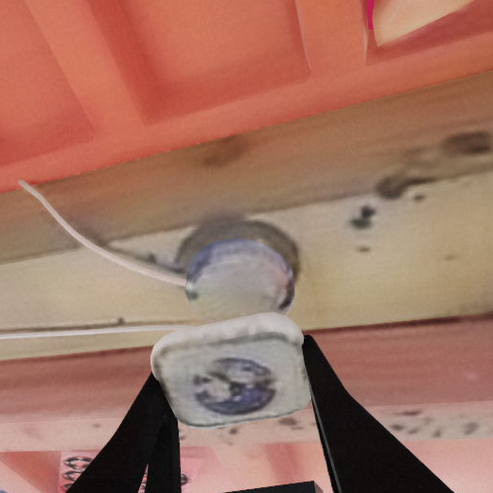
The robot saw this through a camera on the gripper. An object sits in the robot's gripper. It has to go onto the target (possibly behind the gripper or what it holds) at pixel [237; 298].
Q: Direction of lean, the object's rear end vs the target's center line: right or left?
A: right
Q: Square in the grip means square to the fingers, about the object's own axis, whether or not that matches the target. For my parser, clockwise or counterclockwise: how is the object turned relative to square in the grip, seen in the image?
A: counterclockwise
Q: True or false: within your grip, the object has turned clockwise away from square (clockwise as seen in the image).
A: False
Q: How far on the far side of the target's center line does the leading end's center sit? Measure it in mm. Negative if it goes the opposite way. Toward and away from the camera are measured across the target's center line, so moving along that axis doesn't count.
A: +9.0
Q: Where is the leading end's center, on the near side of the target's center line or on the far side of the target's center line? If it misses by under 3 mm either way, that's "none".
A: far side
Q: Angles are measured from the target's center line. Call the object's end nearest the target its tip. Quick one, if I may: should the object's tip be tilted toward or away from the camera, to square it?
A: Toward
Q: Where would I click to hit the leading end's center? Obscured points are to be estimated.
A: (233, 362)
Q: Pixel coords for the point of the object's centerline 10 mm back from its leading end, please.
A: (233, 385)
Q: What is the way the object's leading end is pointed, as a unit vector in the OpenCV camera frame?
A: [0.02, -0.68, 0.74]
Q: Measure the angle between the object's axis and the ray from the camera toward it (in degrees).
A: 44.1
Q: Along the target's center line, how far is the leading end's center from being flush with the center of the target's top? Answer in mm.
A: 18.9 mm
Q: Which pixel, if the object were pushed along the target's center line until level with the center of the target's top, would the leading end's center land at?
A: (237, 316)
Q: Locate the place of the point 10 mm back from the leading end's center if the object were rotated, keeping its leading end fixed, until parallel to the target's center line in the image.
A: (230, 389)
